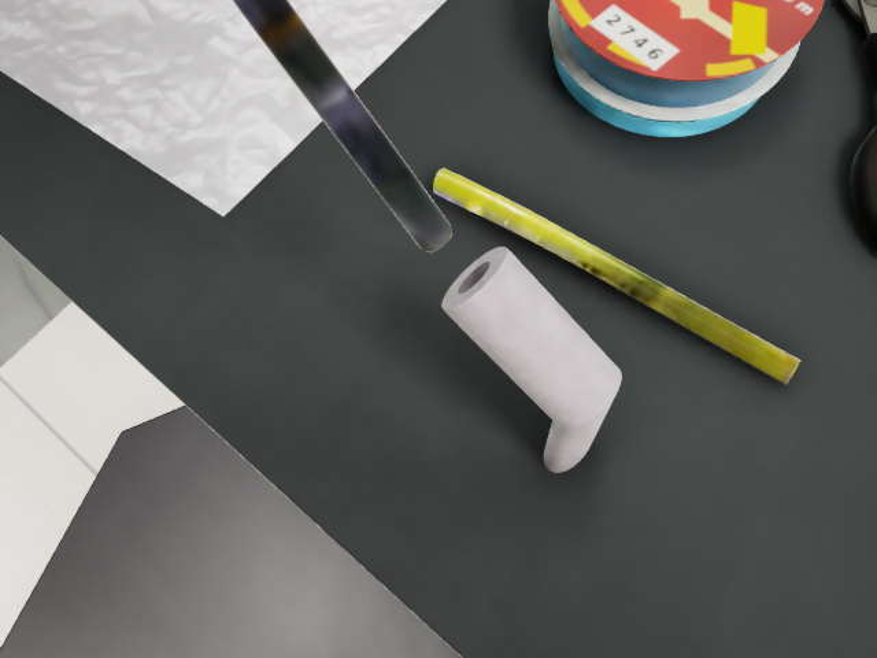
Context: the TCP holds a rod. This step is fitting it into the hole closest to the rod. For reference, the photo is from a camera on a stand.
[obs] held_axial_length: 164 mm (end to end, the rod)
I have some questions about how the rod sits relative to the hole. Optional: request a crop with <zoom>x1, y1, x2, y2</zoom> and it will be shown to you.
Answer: <zoom>330, 130, 530, 330</zoom>
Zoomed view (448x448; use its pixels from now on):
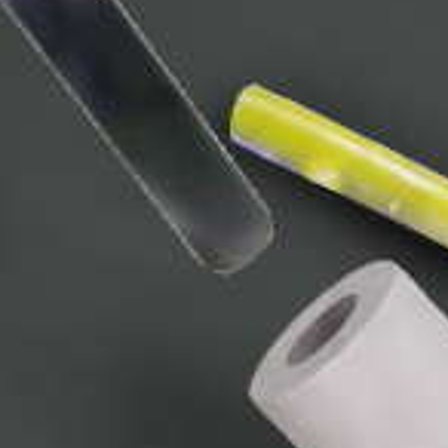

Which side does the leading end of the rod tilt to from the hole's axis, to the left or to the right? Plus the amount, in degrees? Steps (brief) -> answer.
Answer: Leading end at (246, 252)
20 mm back along its center line: (114, 75)
If it were straight, that would be at (89, 89)
The difference has a component of 27.4 px to the right
At about 11.69 px/mm, that's 27.4 / 11.69 = 2.3 mm
Its tail end leans asin(2.3 / 20) = 7° that way, so its leading end points to the left
Answer: 7 degrees left

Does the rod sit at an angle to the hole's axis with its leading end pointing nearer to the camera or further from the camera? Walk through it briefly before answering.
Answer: If it were straight, the rod would be seen about 77° from end-on
It's seen about 70° from end-on
Its tail end leans 77 - 70 = 7° nearer to the camera, so its leading end points further from the camera
Answer: further

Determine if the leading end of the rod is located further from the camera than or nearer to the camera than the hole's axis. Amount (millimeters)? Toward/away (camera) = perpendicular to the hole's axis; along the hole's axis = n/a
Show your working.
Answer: Leading end at (246, 252), hole at (321, 330)
Gap along the axis ≈ 10.3 mm
Pushed straight in, it lands at (322, 332)
Its miss has a component of 2.0 px nearer to the camera
Scale that way ≈ 3.05 px/mm
Offset = 2.0 / 3.05 = 0.7 mm
Answer: 0.7 mm nearer

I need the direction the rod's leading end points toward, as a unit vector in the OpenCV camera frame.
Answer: [0.56, 0.71, 0.43]

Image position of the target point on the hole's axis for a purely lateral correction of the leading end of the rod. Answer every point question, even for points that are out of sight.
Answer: (245, 251)
